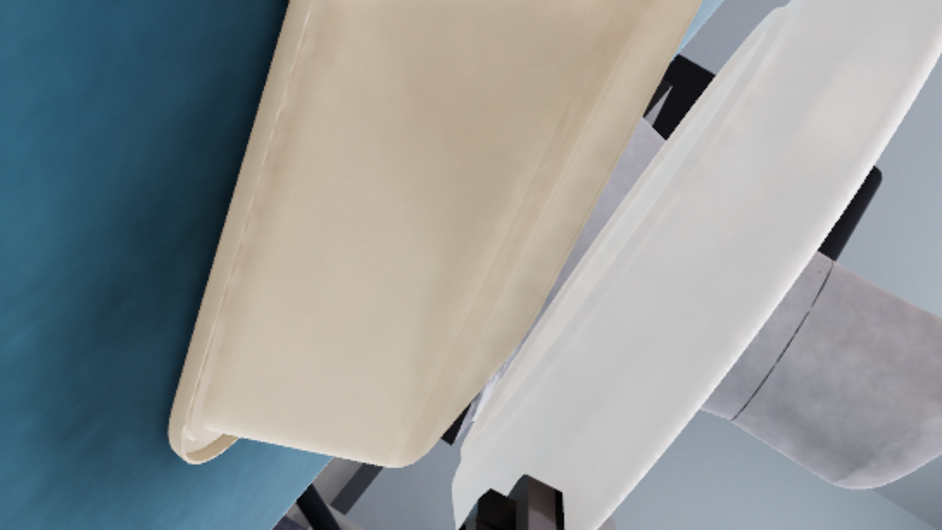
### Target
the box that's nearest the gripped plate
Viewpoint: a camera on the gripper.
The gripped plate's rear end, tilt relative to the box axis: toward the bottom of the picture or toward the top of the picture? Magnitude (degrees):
down, 3.9 degrees

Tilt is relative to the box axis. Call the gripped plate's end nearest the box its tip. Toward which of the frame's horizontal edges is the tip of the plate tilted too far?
Toward the top edge

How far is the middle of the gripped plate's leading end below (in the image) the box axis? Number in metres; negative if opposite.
-0.0003

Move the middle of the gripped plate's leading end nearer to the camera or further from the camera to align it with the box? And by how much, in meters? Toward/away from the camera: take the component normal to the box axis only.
Can't tell exactly from this view: probably between 0.0050 m nearer and 0.0080 m further. A closer look or another angle would help.

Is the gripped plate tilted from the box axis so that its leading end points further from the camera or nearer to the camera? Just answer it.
nearer
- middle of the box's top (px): (570, 212)
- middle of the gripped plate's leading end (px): (610, 235)
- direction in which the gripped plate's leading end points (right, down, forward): [-0.82, -0.57, 0.00]
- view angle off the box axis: 82.5 degrees
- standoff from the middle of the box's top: 0.0112 m
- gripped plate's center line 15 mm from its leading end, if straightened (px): (665, 268)
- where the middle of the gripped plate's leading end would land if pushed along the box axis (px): (570, 211)
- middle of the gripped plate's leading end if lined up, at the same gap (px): (610, 236)
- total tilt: 8.8 degrees
